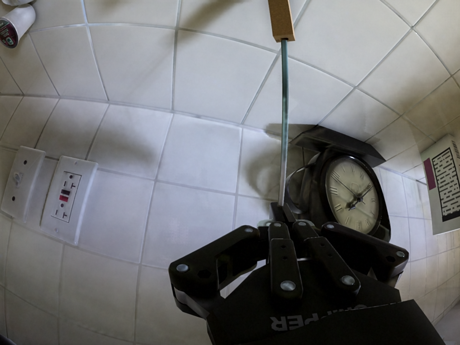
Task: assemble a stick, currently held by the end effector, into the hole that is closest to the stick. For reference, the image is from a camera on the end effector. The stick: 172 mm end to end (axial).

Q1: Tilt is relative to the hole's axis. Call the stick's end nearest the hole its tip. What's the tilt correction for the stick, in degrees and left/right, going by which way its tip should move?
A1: 4° left
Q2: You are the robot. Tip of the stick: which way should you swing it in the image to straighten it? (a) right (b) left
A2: b
